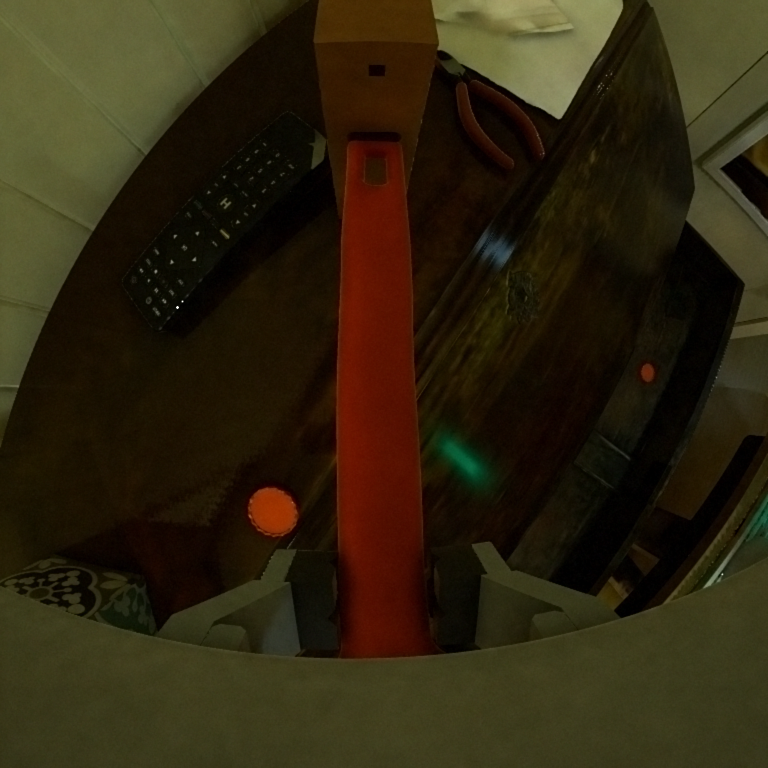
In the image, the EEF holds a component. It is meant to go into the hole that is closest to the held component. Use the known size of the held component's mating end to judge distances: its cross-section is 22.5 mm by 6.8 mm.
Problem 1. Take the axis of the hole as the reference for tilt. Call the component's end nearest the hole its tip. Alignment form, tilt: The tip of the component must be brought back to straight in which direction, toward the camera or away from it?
The tip must be brought back 22° toward the camera.

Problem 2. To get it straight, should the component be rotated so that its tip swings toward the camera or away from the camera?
Toward the camera

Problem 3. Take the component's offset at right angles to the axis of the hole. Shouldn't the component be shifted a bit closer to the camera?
No
